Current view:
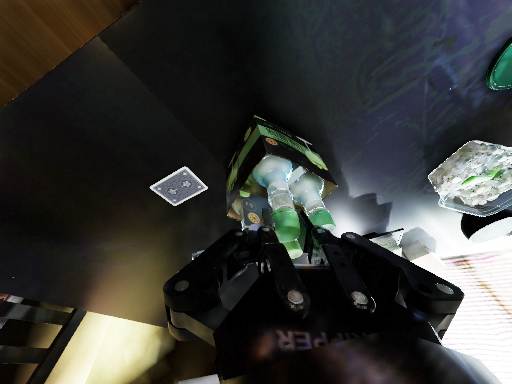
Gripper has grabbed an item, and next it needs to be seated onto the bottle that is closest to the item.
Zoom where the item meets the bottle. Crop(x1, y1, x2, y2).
crop(230, 190, 330, 290)
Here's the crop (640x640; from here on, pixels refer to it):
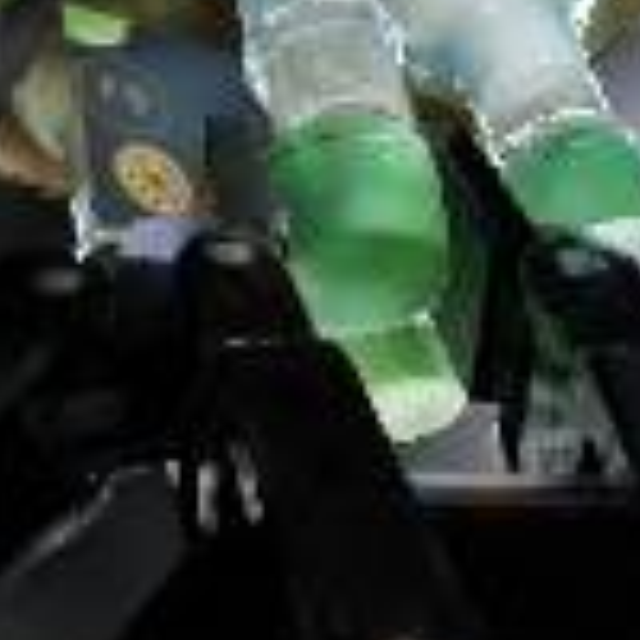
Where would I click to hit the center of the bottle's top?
[346, 139]
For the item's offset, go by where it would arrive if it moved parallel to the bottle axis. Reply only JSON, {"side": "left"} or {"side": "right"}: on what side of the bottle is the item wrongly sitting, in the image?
{"side": "left"}
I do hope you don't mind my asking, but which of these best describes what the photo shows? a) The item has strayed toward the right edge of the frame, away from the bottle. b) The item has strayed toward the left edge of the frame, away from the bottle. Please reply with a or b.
b
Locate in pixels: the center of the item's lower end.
[341, 171]
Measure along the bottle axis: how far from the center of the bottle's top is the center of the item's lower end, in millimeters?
10.3 mm
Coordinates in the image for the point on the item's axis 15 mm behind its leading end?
[354, 262]
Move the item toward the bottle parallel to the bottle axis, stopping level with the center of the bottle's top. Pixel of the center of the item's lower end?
[326, 117]
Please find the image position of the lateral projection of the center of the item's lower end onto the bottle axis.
[362, 193]
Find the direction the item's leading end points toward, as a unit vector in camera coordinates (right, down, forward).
[0.00, -0.70, 0.72]
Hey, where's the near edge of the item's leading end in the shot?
[325, 115]
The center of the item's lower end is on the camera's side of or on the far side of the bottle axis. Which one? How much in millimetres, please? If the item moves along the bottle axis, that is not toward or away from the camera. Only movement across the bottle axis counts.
camera's side, 6.2 mm
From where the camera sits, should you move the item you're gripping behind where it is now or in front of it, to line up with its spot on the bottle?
Behind
